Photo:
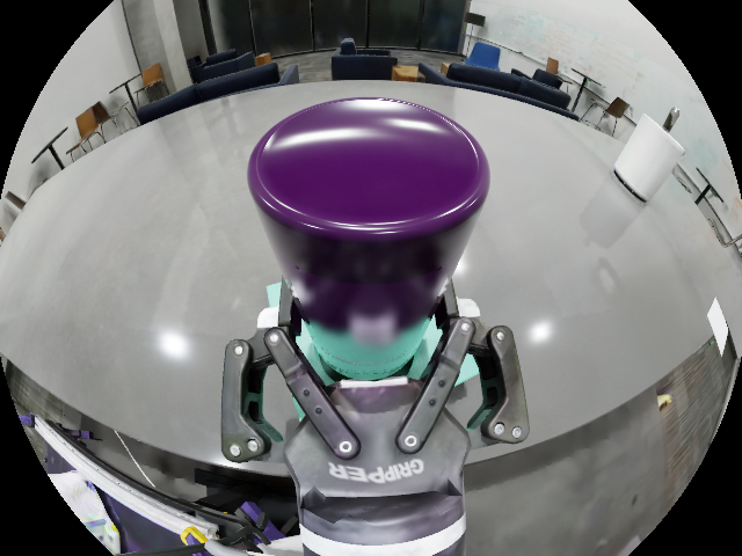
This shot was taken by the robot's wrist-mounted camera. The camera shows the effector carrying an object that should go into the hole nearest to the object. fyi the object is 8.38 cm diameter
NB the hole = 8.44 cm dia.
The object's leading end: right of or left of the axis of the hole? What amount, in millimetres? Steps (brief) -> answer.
Lower end at (366, 327), hole at (367, 338)
Gap along the axis ≈ 5.1 mm
Pushed straight in, it lands at (366, 329)
Its miss has a component of 1.0 px left
Scale that way ≈ 1.27 px/mm
Offset = 1.0 / 1.27 = 0.8 mm
Answer: 0.8 mm left
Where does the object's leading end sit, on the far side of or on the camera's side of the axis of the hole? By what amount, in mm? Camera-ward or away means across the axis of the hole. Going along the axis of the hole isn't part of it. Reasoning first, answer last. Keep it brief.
Lower end at (366, 327), hole at (367, 338)
Gap along the axis ≈ 5.1 mm
Pushed straight in, it lands at (366, 329)
Its miss has a component of 9.4 px away from the camera
Scale that way ≈ 1.18 px/mm
Offset = 9.4 / 1.18 = 8.0 mm
Answer: 8.0 mm to the far side
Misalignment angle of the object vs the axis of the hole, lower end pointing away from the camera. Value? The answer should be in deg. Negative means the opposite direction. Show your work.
If it were straight, the object would be seen about 21° from end-on
It's seen about 18° from end-on
Its upper end leans 21 - 18 = 3° towards the camera, so its lower end points away from the camera
Answer: 3
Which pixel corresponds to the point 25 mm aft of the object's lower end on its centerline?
(366, 316)
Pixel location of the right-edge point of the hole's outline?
(420, 339)
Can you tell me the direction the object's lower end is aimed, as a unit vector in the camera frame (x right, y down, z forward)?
[-0.02, 0.48, 0.88]
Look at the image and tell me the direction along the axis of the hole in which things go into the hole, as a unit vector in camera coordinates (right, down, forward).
[-0.03, 0.53, 0.85]
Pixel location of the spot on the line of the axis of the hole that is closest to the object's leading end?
(367, 336)
